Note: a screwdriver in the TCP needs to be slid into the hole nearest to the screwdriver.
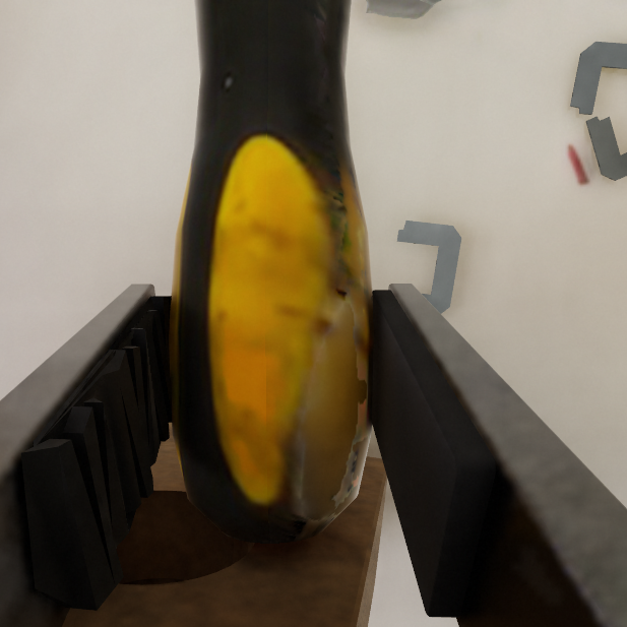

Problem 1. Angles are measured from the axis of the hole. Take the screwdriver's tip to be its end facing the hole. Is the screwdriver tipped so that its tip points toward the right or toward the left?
Its tip points toward the right.
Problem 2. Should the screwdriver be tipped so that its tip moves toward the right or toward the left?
Its tip should move toward the left.
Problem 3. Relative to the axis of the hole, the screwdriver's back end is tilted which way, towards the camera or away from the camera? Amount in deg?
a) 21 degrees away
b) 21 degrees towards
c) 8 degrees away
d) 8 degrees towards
c
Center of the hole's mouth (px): (156, 528)
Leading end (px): (271, 530)
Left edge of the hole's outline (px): (51, 525)
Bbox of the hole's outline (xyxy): [45, 490, 256, 584]
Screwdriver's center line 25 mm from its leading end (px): (273, 385)
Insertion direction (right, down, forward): [-0.08, 0.98, 0.18]
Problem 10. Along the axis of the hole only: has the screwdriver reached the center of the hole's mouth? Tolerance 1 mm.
Yes
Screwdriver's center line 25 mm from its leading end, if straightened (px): (283, 388)
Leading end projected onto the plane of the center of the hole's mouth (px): (271, 535)
